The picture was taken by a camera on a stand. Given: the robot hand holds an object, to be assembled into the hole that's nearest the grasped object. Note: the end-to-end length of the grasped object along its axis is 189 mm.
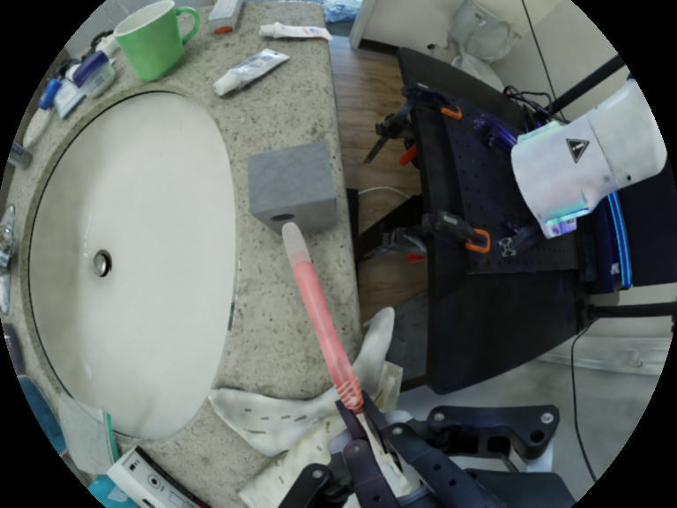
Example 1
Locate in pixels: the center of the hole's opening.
(282, 217)
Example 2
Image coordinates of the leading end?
(288, 224)
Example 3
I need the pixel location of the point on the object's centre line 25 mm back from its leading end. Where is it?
(300, 261)
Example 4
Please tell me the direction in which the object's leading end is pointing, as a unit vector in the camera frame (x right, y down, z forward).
[-0.35, -0.90, 0.27]
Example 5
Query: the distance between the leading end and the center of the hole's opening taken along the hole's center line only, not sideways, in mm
4.2
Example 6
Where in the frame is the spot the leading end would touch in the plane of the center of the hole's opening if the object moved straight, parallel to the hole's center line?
(287, 217)
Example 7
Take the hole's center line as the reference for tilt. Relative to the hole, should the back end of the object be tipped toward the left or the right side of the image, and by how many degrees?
Toward the left side, 9 degrees
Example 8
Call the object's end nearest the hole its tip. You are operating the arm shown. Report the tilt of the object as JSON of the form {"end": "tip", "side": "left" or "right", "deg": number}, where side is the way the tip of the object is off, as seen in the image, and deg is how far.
{"end": "tip", "side": "left", "deg": 9}
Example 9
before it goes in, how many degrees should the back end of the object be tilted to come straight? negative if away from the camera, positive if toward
-12°
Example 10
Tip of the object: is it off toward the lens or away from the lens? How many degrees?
Away from the lens, 12°
